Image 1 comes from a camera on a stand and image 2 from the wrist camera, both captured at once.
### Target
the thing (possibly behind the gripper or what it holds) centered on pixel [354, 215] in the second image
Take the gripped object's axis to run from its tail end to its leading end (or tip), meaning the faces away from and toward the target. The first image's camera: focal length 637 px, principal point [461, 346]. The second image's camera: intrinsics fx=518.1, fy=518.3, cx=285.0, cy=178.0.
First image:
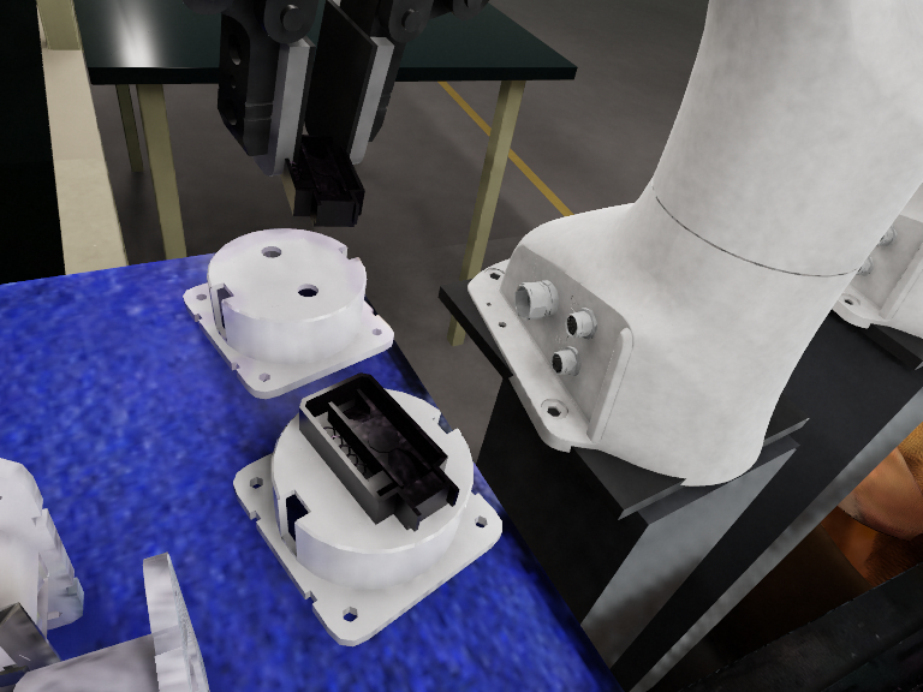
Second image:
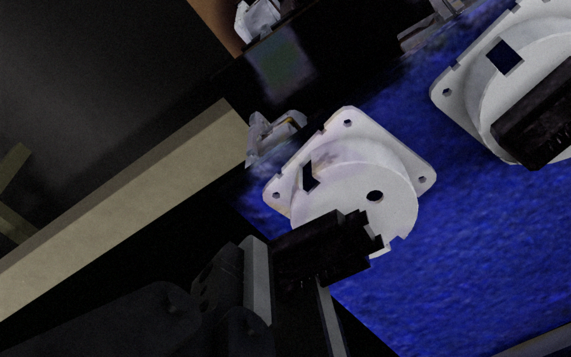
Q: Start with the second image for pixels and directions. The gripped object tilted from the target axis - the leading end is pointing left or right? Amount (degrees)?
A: 1 deg right
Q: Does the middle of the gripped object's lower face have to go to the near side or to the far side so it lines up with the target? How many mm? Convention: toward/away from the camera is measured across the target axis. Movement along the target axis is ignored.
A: 5.1 mm to the far side
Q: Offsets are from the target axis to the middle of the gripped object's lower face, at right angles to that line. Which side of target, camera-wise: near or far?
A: Near.
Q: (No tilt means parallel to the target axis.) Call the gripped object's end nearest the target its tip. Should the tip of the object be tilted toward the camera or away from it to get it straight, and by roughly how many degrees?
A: Toward the camera, 4°
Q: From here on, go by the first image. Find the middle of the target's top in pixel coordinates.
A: [289, 270]
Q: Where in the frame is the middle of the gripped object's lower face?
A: [318, 190]
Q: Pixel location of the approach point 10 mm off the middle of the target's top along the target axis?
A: [288, 239]
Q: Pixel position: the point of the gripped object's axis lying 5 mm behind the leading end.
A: [320, 174]
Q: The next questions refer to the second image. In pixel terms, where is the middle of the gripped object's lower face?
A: [316, 247]
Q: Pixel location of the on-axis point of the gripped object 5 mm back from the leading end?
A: [316, 257]
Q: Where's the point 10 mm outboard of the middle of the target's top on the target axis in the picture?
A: [358, 236]
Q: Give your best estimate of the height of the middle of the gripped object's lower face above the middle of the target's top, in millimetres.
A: 18.0
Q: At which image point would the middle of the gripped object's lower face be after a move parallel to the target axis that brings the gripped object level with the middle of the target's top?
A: [312, 208]
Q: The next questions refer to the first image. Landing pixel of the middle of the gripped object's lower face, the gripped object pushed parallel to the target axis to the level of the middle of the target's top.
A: [317, 246]
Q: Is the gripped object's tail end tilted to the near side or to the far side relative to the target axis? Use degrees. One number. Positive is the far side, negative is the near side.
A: 0
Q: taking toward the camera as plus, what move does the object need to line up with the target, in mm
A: +11.6 mm
